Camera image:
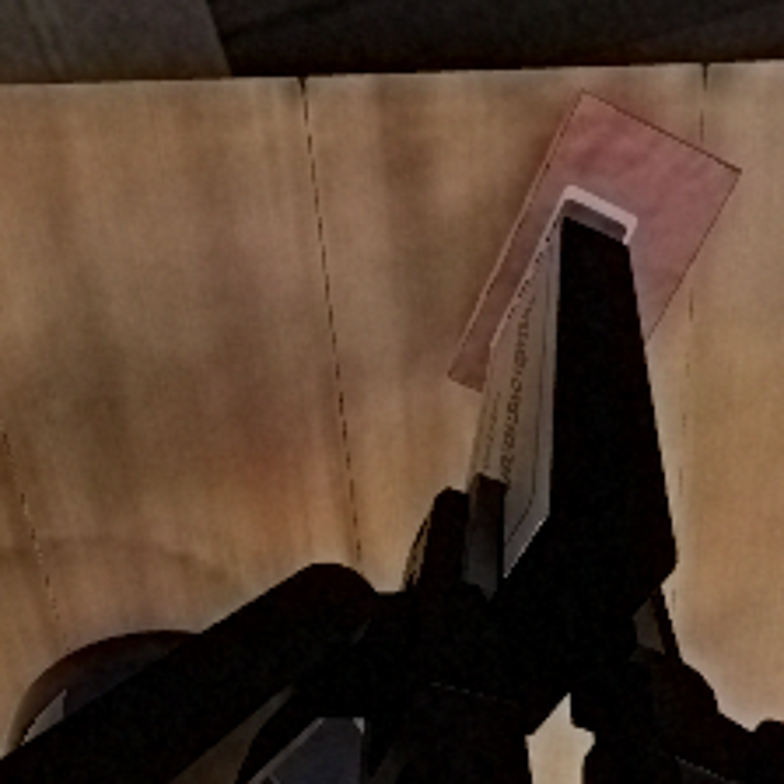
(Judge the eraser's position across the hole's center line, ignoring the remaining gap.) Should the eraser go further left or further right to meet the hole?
right
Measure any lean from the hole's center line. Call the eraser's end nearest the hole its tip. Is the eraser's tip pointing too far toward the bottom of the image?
No
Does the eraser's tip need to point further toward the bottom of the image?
Yes
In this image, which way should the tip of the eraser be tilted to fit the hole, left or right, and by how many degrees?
Left, 4 degrees
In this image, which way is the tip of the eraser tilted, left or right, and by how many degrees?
Right, 4 degrees
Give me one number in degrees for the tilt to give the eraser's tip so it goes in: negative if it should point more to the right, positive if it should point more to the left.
+4°
